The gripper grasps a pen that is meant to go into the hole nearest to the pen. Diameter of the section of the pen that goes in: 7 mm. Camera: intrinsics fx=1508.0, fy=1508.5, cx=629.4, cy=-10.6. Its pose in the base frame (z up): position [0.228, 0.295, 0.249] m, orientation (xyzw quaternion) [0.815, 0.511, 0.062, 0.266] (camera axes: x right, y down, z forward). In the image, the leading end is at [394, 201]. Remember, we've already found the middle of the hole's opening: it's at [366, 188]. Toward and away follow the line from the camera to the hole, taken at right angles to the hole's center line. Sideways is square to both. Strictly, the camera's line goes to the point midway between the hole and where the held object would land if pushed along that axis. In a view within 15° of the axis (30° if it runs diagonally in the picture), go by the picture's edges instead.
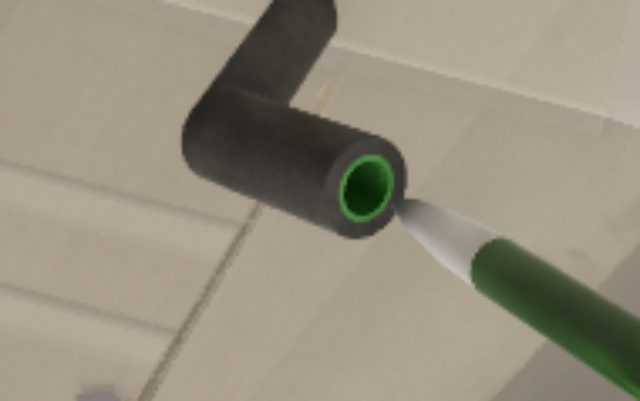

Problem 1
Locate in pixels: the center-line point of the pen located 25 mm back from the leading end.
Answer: [472, 251]

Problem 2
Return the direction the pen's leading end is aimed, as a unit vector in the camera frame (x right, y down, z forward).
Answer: [-0.57, -0.18, 0.80]

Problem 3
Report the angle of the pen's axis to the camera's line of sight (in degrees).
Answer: 32

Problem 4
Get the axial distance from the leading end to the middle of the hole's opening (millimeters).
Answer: 2.3

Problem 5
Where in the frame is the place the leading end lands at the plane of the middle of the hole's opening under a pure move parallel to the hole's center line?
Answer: [385, 197]

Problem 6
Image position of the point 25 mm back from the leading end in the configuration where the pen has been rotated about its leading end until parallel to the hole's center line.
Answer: [502, 242]

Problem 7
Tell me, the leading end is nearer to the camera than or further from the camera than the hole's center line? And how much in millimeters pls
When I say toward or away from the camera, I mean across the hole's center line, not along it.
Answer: 4.5 mm further

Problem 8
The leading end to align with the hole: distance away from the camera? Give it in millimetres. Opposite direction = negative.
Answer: -4.5

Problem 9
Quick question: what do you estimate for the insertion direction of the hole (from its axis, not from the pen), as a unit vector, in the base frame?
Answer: [-0.23, -0.83, -0.50]

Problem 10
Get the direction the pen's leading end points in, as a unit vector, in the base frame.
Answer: [-0.11, -0.73, -0.67]

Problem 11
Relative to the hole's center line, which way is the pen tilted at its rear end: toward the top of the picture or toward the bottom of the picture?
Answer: Down

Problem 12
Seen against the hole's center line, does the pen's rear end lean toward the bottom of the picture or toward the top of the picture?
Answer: Down

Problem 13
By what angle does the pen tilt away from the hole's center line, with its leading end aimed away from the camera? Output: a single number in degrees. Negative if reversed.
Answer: +11

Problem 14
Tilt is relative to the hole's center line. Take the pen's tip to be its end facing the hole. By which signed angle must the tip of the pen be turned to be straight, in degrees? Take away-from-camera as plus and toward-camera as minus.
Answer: -11°

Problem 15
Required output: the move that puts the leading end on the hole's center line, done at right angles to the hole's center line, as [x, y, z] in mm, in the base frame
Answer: [-3.9, -0.2, 2.2]
